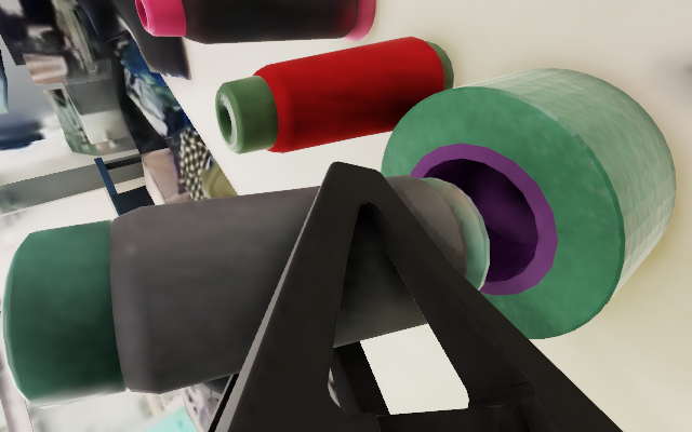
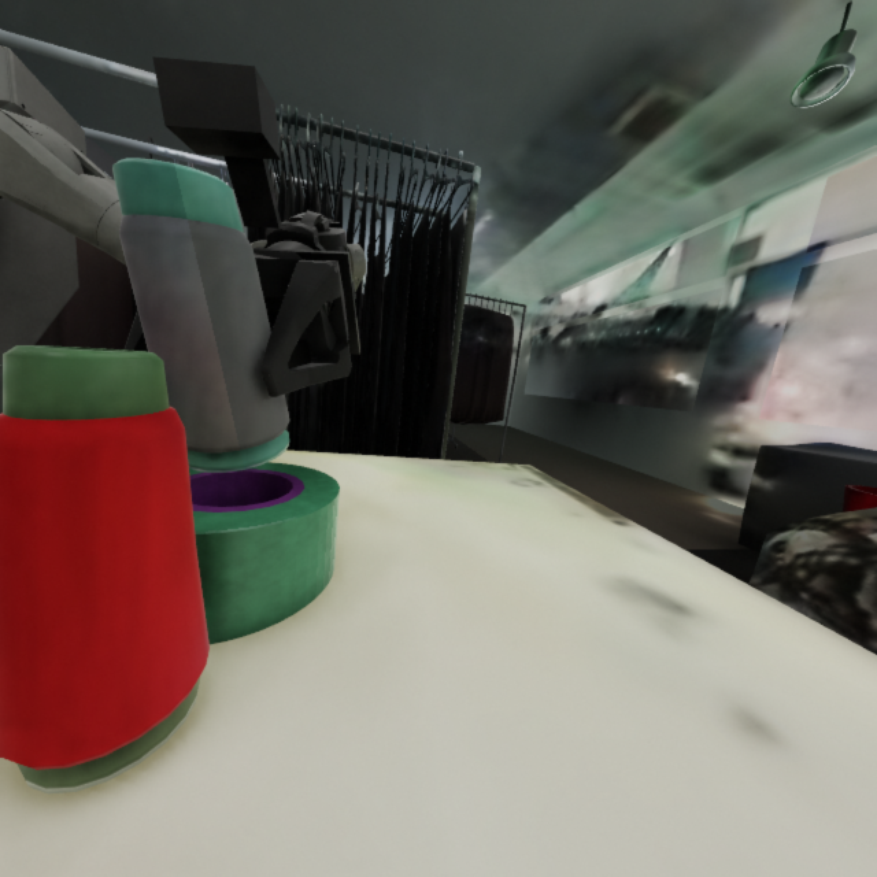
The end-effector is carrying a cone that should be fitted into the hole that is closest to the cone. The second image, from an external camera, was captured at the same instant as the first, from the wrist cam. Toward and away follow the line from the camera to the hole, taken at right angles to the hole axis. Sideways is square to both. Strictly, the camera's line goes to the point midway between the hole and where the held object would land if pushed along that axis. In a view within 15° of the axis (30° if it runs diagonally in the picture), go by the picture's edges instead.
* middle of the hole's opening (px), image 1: [467, 222]
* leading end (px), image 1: [432, 242]
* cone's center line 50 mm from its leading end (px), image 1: [307, 261]
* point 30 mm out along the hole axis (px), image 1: [416, 252]
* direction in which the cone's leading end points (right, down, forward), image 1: [0.87, -0.07, 0.49]
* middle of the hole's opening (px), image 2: [238, 486]
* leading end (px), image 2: [238, 448]
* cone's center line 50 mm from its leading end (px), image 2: [213, 349]
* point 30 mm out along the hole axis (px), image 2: [238, 430]
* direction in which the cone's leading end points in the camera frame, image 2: [-0.05, 0.90, 0.43]
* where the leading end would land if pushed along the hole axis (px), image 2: [238, 486]
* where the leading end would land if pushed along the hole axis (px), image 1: [467, 222]
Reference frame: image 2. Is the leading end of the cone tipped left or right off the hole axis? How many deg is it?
right, 11 degrees
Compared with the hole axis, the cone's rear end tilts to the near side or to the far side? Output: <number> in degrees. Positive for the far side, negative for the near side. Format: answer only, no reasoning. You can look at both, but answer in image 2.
-12
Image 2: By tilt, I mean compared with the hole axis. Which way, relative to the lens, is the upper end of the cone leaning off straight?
Toward the lens
